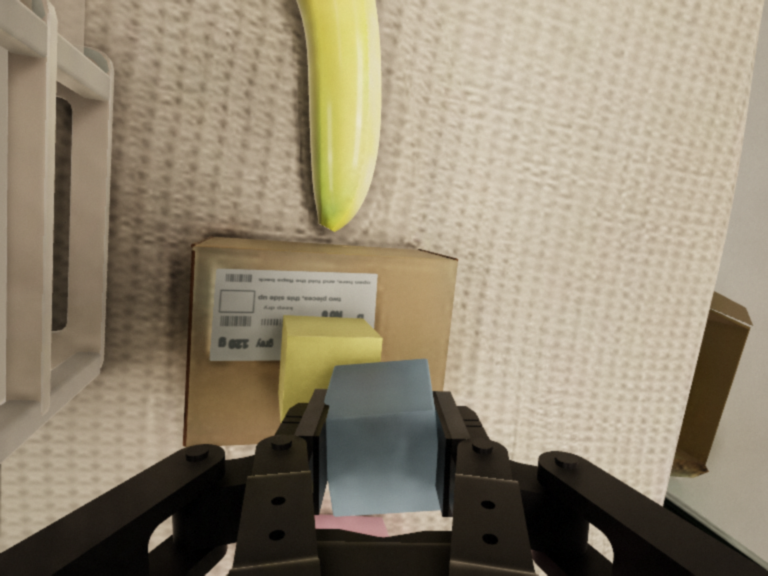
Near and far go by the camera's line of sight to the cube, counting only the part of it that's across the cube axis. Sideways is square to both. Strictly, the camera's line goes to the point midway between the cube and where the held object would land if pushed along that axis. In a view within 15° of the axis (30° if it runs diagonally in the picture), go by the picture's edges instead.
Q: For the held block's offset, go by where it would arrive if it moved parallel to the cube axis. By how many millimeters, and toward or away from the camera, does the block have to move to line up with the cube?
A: 13.9 mm toward the camera.
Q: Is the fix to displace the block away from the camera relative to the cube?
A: No
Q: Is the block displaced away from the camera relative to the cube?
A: Yes
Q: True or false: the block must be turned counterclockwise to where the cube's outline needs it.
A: False
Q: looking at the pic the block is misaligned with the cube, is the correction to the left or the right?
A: to the left
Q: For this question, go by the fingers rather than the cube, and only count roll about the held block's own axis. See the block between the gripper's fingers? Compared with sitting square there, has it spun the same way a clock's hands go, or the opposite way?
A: It has spun the opposite way to a clock's hands, by 7°.
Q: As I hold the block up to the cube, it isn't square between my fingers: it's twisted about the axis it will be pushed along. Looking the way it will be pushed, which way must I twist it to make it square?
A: Clockwise
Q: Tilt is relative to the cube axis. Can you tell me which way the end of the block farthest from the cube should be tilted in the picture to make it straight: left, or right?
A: Right
